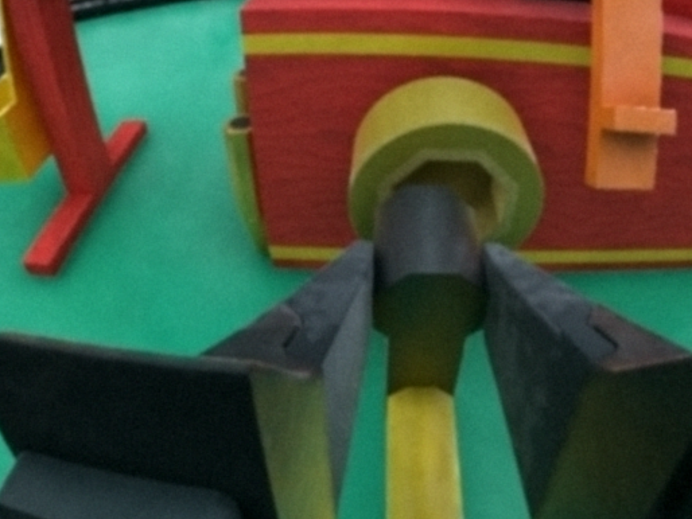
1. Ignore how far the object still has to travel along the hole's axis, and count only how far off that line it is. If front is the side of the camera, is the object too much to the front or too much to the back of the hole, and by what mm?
Too much to the front, 1.8 mm.

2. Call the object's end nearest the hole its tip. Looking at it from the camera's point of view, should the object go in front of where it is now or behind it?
behind

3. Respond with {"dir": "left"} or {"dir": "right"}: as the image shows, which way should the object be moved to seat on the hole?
{"dir": "right"}

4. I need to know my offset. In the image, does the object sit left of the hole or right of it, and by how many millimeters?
Left of it, 6.0 mm

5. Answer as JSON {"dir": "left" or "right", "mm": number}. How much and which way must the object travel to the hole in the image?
{"dir": "right", "mm": 6.0}
